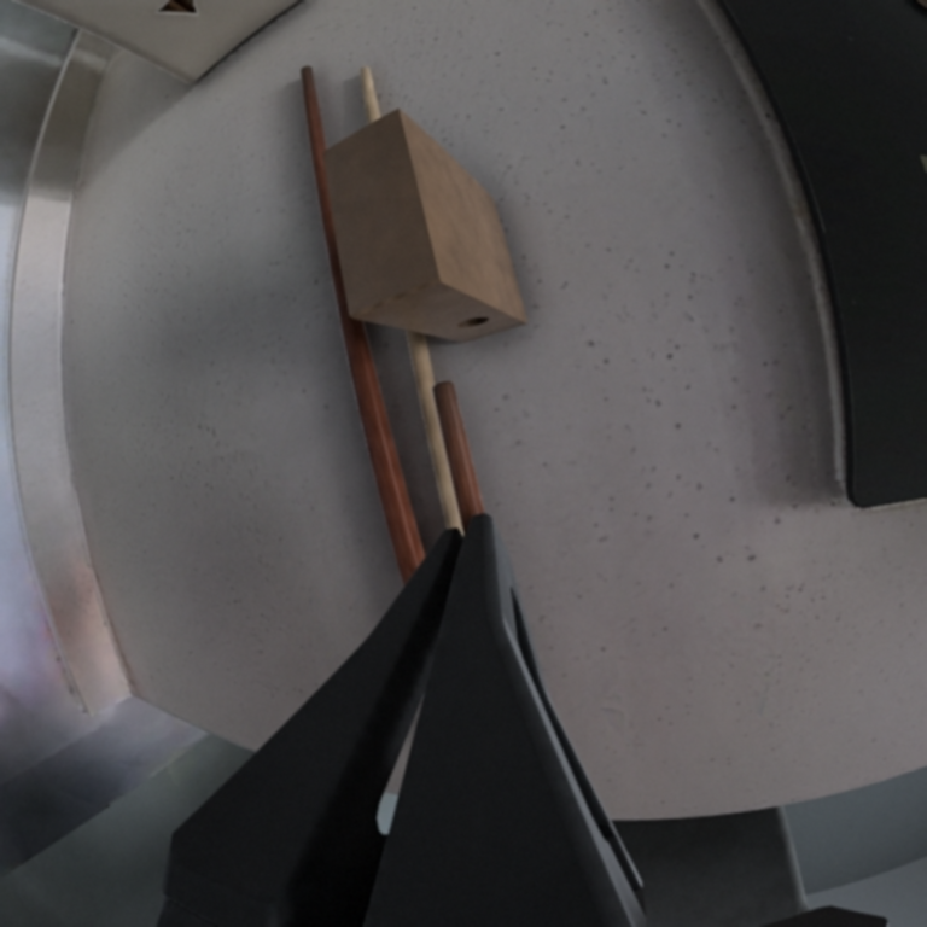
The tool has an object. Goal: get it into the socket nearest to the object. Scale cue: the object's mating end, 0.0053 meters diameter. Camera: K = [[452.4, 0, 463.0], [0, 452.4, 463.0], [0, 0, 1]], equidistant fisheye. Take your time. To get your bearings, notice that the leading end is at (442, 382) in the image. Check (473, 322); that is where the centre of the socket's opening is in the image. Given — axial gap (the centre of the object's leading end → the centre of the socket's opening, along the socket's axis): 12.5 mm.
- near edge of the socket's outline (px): (473, 318)
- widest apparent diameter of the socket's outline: 33 px
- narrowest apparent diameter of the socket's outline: 8 px
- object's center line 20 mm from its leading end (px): (463, 476)
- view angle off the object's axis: 82°
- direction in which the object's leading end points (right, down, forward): [-0.22, -0.97, -0.05]
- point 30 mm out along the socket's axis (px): (503, 453)
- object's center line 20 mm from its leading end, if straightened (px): (463, 476)
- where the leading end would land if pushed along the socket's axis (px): (429, 326)
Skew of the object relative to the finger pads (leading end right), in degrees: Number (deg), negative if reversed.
1
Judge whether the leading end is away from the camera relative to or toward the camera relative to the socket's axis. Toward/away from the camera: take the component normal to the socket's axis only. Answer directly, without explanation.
toward
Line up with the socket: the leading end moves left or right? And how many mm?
right, 9.5 mm
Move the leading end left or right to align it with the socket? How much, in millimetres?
right, 9.5 mm
